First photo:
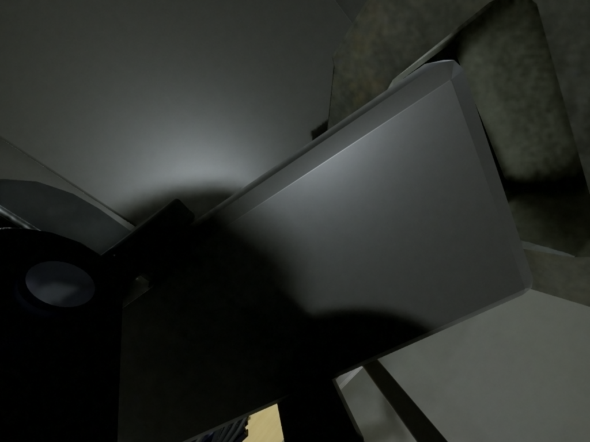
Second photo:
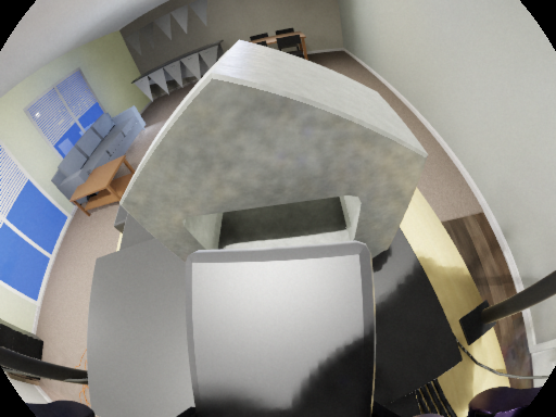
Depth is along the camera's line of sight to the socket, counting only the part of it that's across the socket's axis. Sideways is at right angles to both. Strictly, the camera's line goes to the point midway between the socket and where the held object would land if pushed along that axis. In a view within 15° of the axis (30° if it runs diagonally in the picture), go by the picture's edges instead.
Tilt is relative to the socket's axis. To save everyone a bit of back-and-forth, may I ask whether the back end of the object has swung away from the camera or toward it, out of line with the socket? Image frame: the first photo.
Away

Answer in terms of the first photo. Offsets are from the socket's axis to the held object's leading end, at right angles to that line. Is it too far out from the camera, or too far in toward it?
Too far out from the camera, 2 mm.

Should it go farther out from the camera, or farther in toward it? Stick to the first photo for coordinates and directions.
Farther in toward the camera, 2 mm.

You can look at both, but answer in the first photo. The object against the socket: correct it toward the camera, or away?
toward the camera
